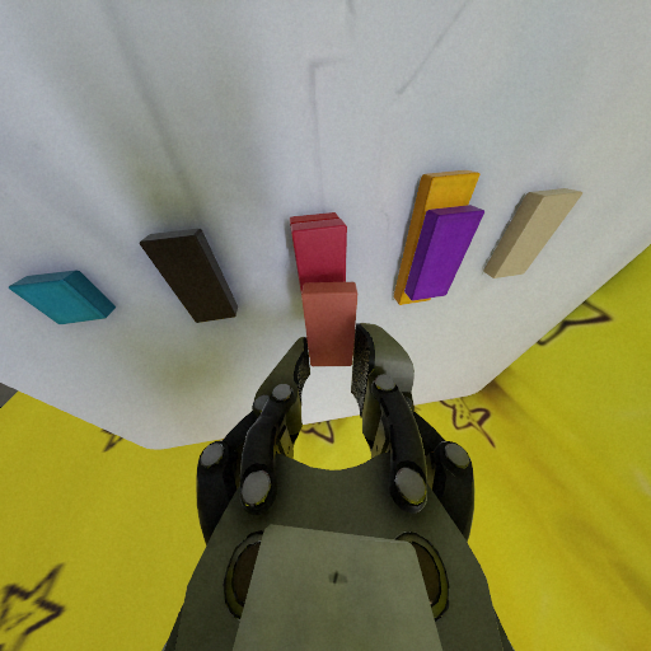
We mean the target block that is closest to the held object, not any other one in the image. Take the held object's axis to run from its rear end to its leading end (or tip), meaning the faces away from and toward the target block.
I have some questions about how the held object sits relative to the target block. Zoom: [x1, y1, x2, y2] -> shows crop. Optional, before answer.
[230, 160, 440, 370]
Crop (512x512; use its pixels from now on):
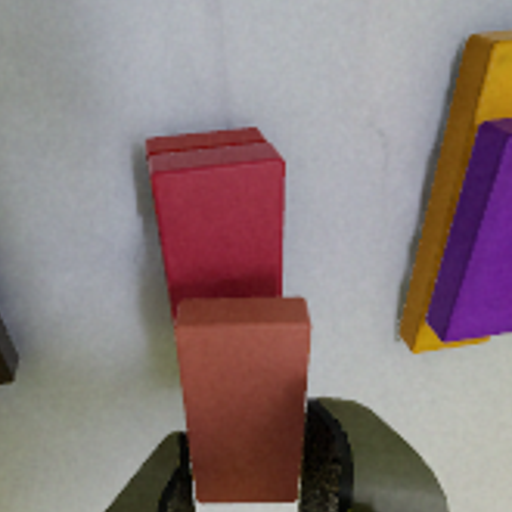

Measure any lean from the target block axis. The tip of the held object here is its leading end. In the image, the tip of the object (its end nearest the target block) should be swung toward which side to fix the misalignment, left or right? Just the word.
left

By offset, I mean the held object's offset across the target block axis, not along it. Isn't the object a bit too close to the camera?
No

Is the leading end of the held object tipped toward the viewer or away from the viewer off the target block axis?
away

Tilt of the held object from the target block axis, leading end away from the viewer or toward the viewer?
away

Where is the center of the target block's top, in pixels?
(227, 289)

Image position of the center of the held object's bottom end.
(244, 396)

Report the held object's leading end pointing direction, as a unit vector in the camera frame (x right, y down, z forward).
[0.01, -0.64, 0.77]

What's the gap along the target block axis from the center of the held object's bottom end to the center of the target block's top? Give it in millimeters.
14.7 mm

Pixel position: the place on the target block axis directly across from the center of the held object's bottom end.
(237, 322)

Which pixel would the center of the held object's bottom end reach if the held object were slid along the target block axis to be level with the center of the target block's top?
(235, 362)

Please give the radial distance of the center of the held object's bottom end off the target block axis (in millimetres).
24.3
